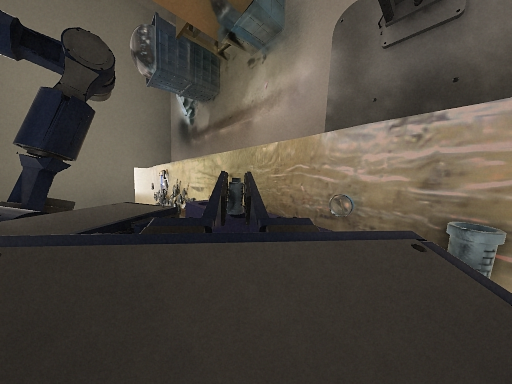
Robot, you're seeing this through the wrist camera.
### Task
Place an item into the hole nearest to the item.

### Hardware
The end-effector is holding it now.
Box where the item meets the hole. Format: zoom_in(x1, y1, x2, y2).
zoom_in(190, 140, 290, 240)
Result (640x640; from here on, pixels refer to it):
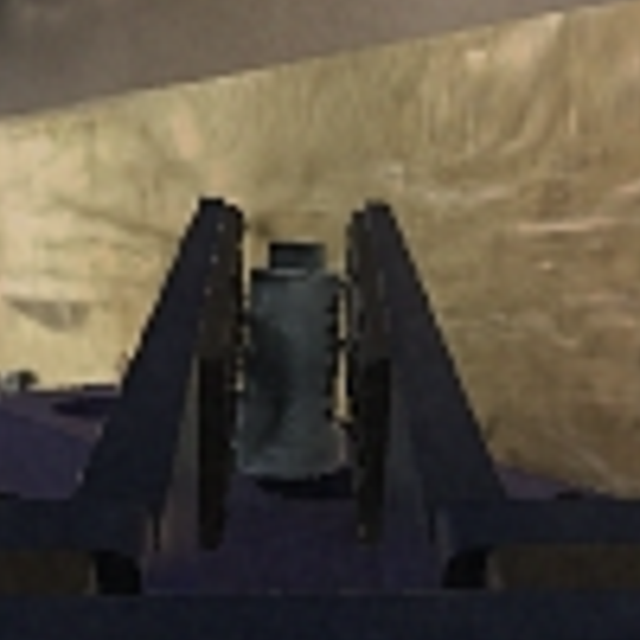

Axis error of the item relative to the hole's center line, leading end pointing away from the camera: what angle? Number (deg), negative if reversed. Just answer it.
+2

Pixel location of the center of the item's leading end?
(285,460)

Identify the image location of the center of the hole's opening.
(317,482)

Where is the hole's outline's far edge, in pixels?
(317,465)

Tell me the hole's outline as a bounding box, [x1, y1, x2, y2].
[255, 465, 379, 501]

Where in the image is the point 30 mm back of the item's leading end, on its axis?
(296,265)

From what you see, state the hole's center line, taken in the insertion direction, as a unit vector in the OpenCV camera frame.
[-0.07, 0.99, 0.14]

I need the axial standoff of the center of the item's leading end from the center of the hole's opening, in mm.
2.7 mm

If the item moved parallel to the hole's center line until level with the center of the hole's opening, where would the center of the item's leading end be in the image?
(284,477)

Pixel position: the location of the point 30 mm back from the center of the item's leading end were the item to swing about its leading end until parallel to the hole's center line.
(296,264)

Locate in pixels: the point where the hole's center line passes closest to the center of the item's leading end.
(318,465)

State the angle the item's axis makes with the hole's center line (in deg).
2 degrees
